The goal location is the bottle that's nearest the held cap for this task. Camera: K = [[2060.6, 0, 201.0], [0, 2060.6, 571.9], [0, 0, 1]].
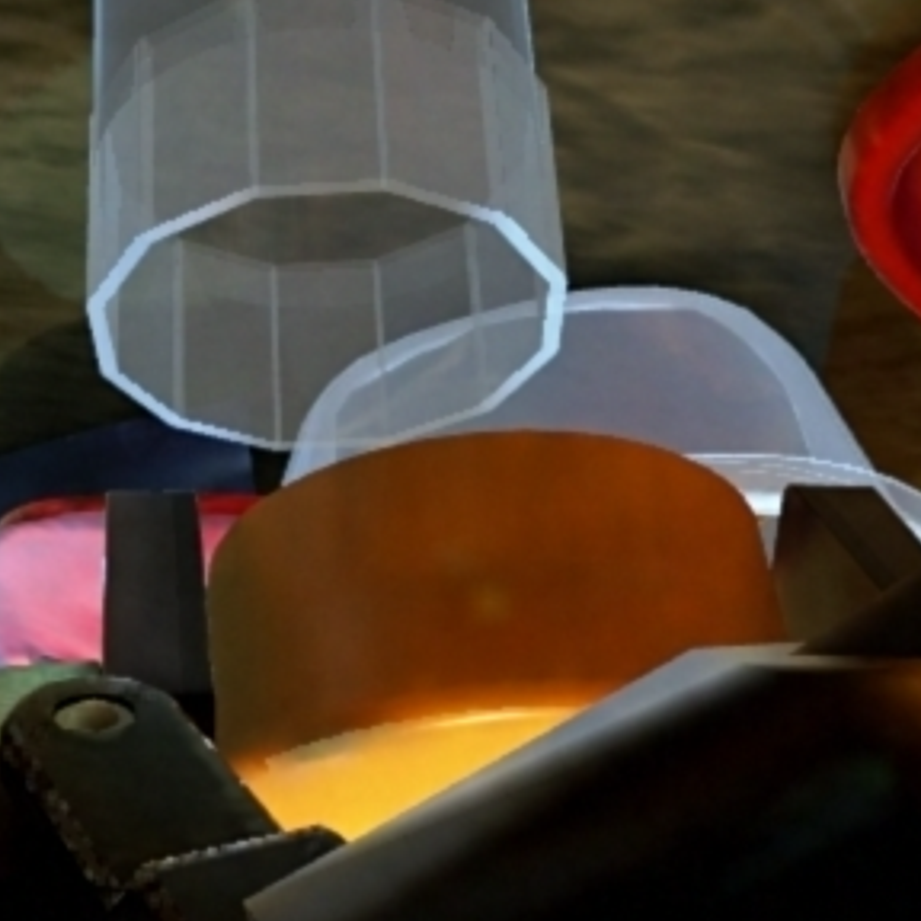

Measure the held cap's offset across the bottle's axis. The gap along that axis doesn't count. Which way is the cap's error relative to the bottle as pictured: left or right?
Right
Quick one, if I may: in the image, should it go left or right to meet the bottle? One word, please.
left
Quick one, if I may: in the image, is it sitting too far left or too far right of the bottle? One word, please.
right
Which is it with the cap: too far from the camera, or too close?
Too far from the camera, 5.8 mm.
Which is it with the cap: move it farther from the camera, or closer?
Move it closer to the camera, 5.8 mm.
